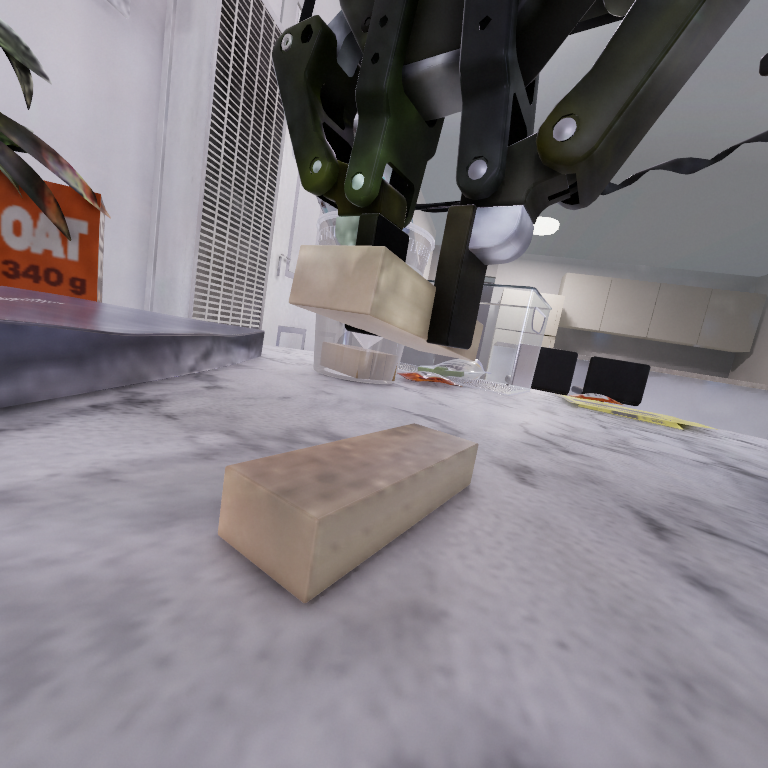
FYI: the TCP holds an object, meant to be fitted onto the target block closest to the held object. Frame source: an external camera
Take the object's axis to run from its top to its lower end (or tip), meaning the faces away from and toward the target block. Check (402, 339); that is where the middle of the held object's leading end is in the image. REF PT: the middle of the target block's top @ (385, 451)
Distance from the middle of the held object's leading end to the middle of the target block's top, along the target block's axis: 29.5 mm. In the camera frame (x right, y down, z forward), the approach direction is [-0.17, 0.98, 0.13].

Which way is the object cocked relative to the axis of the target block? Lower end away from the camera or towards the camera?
towards

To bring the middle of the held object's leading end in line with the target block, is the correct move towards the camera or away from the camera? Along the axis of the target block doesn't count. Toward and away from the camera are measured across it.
towards

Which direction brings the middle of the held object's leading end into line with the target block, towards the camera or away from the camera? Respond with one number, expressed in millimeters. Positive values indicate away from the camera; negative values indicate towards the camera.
-24.2

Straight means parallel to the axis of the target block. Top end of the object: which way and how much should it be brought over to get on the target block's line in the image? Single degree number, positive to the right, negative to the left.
-3°

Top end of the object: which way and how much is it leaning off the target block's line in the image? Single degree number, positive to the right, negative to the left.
3°

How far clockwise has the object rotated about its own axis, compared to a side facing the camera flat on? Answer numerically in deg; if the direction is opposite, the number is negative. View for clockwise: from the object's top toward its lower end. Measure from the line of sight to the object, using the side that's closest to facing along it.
30

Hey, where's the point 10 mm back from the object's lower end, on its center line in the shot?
(409, 308)

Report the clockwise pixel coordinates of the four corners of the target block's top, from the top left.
(221, 464), (413, 422), (480, 443), (318, 522)

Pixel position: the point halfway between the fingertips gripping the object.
(406, 339)

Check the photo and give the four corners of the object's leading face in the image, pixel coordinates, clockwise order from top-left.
(287, 303), (369, 314), (475, 361), (418, 350)

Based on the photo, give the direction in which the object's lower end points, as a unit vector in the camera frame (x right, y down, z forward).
[-0.22, 0.97, 0.05]

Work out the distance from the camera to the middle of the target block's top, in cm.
9.3 cm

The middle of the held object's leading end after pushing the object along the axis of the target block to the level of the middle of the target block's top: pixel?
(387, 427)

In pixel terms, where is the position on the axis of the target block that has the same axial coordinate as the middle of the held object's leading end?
(405, 339)

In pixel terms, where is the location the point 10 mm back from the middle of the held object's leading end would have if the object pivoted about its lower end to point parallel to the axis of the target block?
(408, 307)
